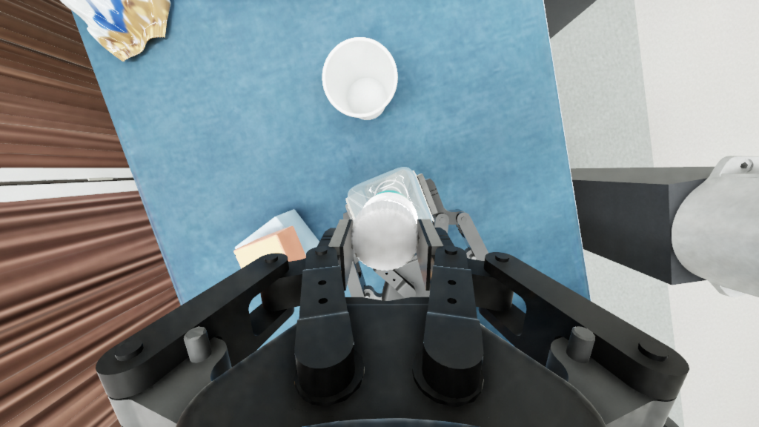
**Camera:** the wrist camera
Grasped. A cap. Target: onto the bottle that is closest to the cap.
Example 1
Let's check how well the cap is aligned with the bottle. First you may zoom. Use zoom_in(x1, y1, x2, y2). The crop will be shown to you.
zoom_in(320, 150, 440, 270)
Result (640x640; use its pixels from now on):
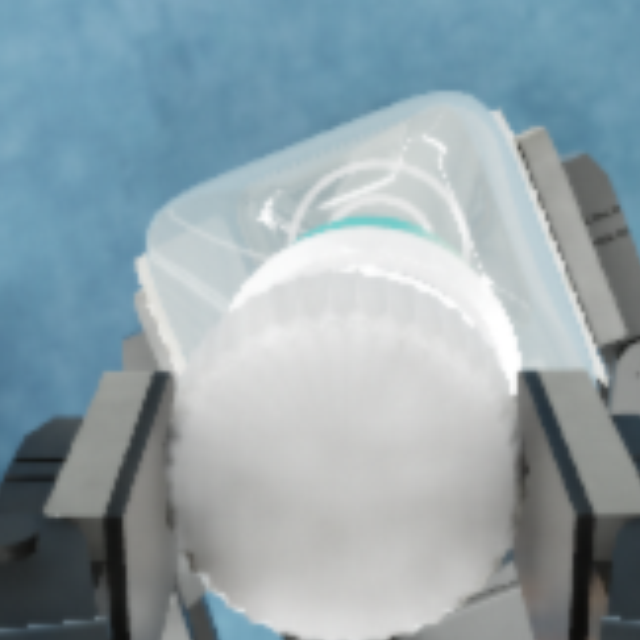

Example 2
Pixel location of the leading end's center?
[343, 432]

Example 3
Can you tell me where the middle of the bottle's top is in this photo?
[362, 405]

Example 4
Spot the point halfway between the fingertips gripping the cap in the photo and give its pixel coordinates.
[346, 479]

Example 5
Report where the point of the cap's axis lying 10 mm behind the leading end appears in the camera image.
[343, 472]

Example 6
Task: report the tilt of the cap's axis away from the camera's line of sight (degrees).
24

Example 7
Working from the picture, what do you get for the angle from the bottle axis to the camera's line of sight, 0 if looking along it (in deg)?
11

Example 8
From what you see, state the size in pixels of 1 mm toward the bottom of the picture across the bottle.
8.9

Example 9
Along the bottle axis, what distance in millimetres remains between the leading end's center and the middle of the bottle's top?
Hard to tell from nearly end-on: about 0 to 17 mm. A side view would help.

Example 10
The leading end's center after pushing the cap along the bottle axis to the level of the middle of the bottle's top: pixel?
[345, 419]

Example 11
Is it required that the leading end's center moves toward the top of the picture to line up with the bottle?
yes

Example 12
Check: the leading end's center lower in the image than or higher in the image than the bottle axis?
lower

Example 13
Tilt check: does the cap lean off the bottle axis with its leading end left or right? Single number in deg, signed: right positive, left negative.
-1

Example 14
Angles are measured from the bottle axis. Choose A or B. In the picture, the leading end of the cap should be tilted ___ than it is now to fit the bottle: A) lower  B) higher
A

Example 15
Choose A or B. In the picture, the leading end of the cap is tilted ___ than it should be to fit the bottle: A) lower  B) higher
B

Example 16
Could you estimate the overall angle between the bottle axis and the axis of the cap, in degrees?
12
